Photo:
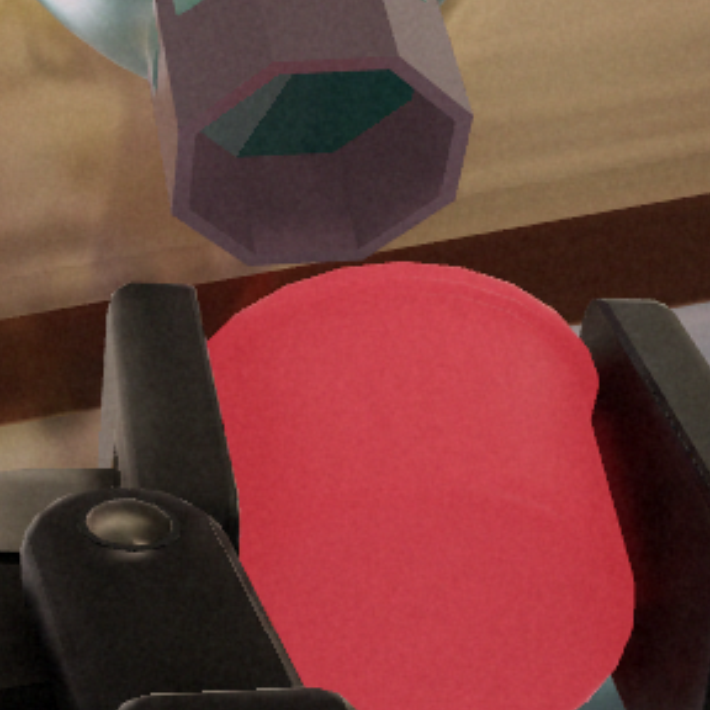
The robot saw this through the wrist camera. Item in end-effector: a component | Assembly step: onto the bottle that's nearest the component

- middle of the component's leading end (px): [383, 424]
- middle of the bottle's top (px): [319, 166]
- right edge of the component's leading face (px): [601, 383]
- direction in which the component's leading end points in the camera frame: [0.01, -0.60, 0.80]
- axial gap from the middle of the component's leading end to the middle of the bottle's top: 24 mm
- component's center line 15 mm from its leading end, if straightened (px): [425, 591]
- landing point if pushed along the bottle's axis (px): [325, 197]

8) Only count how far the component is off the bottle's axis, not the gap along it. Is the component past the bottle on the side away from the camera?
Yes

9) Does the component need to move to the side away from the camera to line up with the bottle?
No

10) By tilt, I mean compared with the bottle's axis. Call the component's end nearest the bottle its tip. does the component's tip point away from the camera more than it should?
yes

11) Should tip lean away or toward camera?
toward

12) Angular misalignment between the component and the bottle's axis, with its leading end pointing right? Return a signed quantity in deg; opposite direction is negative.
+3

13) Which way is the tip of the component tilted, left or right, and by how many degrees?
Right, 3 degrees
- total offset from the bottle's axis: 4 mm
